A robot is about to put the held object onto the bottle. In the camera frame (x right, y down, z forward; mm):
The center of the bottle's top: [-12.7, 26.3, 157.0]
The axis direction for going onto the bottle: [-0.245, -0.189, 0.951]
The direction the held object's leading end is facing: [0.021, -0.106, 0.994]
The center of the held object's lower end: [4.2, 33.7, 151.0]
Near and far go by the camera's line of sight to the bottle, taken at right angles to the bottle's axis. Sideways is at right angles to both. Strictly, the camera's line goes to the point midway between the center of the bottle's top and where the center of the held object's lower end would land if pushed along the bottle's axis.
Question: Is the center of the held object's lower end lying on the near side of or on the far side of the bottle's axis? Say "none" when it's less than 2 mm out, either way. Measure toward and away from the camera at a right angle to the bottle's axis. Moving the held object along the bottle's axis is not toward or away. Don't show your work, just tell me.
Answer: Far side
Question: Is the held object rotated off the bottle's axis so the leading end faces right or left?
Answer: Right
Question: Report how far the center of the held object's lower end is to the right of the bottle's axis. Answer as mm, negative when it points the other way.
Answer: 10.0
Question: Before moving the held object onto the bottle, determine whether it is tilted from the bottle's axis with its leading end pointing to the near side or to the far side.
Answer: Far side
